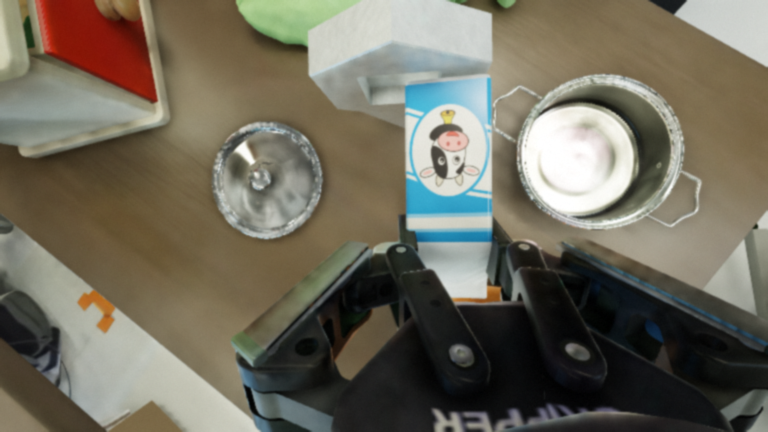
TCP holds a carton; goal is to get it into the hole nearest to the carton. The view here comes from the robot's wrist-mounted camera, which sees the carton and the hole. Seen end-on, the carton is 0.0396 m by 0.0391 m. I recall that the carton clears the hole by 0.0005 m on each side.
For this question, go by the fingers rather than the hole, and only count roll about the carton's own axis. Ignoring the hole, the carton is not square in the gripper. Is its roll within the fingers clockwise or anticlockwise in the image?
Anticlockwise
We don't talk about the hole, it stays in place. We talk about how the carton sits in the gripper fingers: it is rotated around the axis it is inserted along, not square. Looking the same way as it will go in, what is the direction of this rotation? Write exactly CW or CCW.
CCW
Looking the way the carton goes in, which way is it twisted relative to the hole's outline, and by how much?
Counterclockwise, 4°
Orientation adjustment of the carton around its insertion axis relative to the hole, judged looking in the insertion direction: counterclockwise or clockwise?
clockwise
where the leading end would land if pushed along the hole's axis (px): (446,86)
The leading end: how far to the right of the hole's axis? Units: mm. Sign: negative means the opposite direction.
24
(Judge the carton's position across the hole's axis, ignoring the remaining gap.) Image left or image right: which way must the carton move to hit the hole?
Image left
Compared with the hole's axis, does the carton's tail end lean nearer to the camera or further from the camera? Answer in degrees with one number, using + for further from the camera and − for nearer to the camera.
-1
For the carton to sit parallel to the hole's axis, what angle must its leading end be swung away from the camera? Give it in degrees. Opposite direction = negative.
-1
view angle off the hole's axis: 69°
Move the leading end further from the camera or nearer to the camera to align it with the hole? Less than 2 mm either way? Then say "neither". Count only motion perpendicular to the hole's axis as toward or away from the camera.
neither
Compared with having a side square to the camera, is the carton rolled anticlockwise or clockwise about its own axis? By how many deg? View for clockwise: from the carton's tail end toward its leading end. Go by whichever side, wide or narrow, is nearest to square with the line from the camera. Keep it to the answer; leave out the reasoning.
0°
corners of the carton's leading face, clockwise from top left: (404,79), (490,71), (481,102), (413,107)
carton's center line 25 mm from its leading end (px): (447,140)
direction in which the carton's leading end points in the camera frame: [-0.01, -1.00, 0.00]
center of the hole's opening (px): (401,90)
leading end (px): (446,92)
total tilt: 1°
